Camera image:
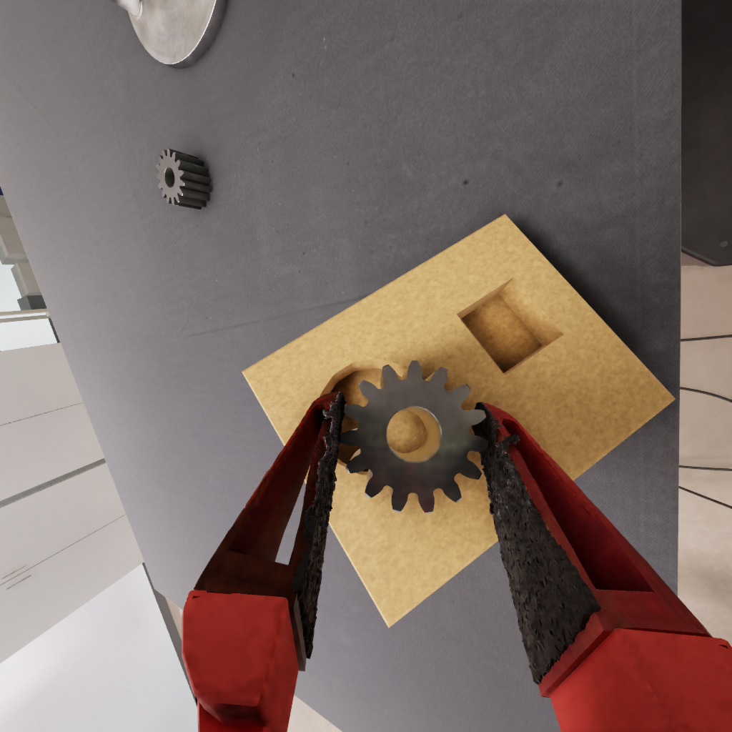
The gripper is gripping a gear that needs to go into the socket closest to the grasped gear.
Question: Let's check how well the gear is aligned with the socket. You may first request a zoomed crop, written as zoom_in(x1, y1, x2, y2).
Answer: zoom_in(240, 310, 560, 630)
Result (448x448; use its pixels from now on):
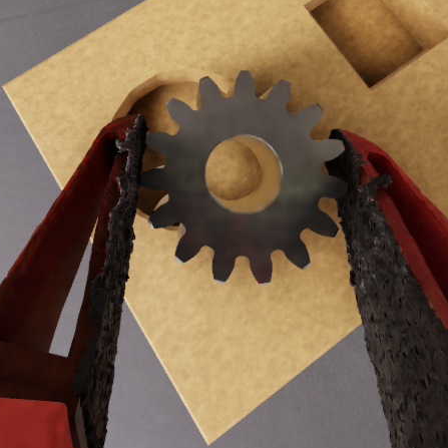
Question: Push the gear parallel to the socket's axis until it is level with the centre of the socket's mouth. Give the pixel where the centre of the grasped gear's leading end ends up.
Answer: (227, 171)
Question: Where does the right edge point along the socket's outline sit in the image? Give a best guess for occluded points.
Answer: (269, 146)
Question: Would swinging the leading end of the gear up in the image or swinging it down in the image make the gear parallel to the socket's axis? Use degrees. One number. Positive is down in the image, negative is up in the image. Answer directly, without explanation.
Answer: 4.0
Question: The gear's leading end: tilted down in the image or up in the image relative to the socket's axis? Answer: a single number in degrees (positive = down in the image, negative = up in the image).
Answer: -4.0
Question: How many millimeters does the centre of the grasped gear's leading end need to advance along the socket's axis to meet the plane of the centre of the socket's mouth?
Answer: Unclear from nearly end-on: probably 0 to 7 mm. A look from the side would settle it.
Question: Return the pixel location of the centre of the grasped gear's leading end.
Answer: (230, 170)
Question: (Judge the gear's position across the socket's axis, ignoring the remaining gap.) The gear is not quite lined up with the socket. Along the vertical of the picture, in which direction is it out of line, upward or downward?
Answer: Downward
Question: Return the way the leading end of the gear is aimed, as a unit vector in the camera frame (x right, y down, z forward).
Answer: [0.02, 0.19, 0.98]
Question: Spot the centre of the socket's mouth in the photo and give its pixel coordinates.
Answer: (188, 146)
